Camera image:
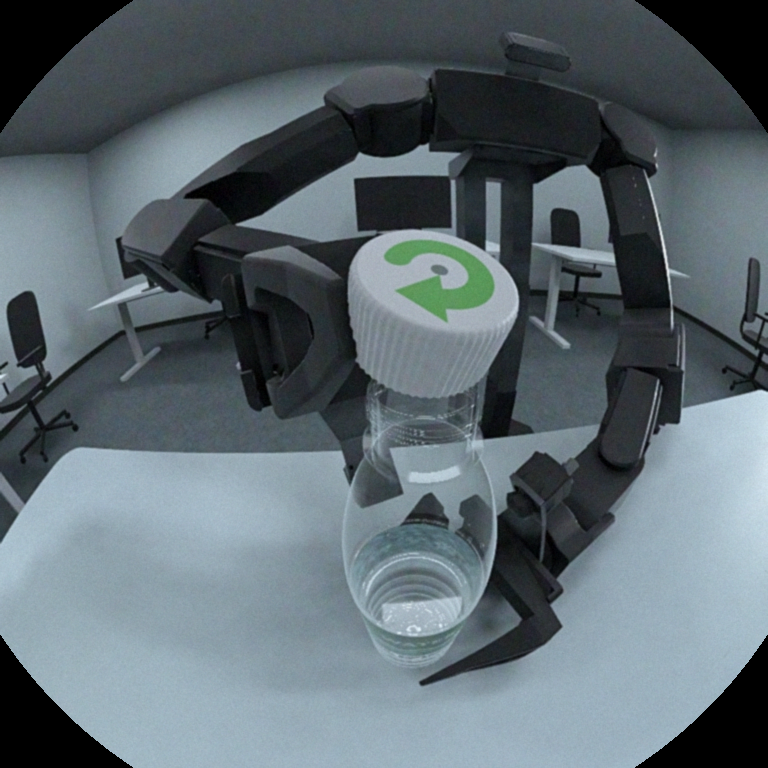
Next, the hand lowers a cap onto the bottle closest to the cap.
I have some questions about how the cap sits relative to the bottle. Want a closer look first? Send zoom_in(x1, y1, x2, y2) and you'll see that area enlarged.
zoom_in(280, 220, 540, 480)
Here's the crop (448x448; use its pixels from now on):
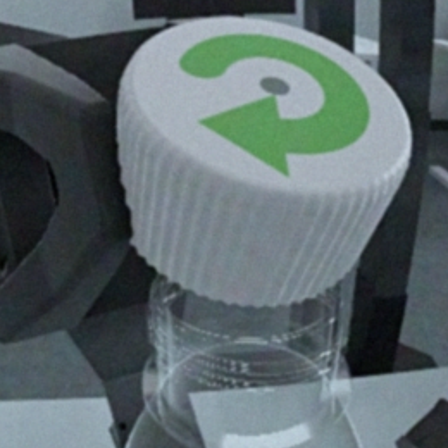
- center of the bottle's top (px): (248, 284)
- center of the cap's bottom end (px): (243, 196)
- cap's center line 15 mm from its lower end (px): (270, 101)
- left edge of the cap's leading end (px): (115, 180)
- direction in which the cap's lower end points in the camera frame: [-0.10, 0.54, 0.83]
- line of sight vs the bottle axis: 59°
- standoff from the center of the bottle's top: 13.9 mm
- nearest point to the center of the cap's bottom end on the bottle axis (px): (249, 190)
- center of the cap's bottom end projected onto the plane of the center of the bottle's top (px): (243, 292)
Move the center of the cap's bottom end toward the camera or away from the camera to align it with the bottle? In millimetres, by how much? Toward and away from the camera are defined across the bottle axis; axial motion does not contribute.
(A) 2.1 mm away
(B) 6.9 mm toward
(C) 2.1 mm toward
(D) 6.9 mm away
A
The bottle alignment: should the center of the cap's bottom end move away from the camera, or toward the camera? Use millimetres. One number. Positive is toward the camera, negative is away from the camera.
-2.1
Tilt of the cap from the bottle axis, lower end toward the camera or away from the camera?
away
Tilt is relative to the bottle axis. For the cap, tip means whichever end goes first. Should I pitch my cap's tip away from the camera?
No.
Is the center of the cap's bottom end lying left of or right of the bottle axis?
left
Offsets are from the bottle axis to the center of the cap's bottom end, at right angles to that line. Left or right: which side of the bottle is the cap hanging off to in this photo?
left
